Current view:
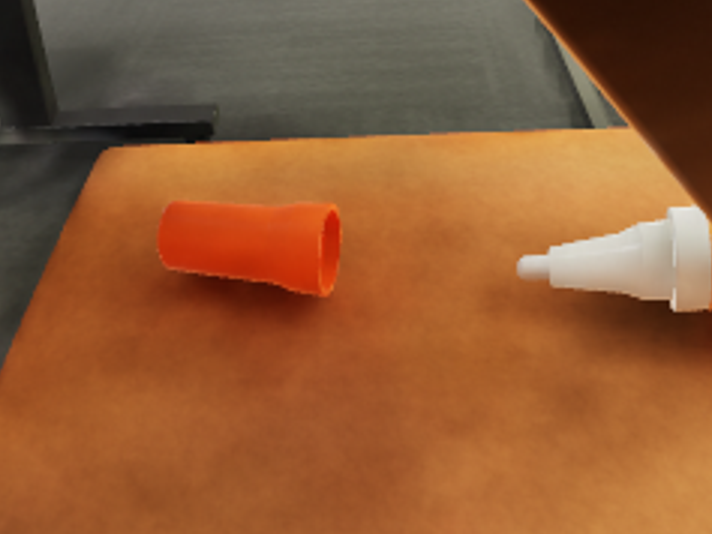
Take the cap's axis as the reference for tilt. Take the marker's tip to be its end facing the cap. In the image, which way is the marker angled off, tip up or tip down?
Tip down
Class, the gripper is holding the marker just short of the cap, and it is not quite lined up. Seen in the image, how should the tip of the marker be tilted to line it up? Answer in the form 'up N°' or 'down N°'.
up 7.1°
